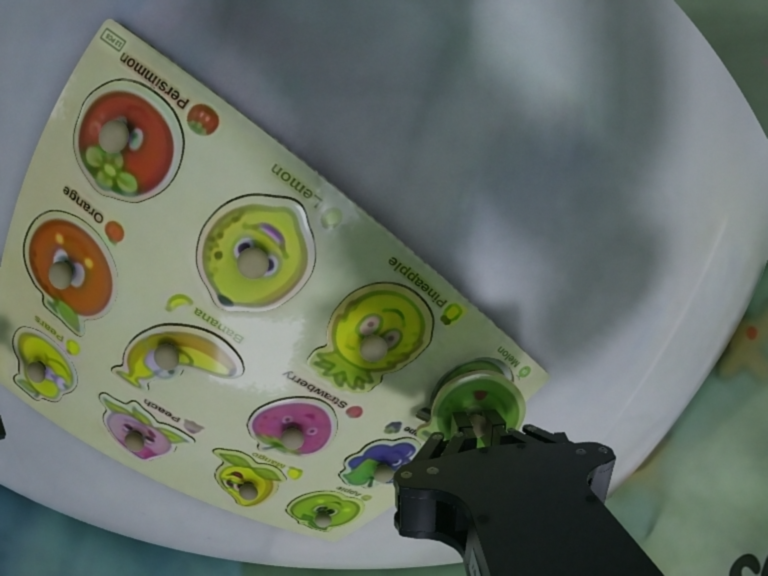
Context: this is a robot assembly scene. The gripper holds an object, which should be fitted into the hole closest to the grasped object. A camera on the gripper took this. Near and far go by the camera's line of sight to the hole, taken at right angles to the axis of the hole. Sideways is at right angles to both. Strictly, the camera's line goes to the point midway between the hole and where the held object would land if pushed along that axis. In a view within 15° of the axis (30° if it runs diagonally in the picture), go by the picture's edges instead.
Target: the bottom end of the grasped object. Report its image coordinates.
(470, 421)
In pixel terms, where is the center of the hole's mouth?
(466, 401)
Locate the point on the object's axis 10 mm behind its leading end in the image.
(474, 431)
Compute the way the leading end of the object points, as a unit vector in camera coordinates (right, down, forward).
[0.01, -0.23, 0.97]
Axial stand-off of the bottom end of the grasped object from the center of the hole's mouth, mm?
17.3 mm
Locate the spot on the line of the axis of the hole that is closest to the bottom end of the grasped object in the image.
(477, 421)
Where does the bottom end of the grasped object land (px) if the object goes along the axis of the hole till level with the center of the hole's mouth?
(460, 400)
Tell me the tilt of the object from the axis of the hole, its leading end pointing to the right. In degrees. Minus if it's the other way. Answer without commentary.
4
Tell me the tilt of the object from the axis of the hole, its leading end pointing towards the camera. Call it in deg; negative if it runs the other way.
-17
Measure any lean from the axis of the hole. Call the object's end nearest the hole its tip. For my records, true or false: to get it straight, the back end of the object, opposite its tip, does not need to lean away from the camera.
False
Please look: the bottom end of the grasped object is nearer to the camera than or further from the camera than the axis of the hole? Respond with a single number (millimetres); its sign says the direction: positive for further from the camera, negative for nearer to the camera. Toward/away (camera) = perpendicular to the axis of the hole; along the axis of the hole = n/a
-3.5
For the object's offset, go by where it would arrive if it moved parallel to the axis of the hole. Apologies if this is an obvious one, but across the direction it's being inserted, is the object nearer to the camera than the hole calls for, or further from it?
nearer
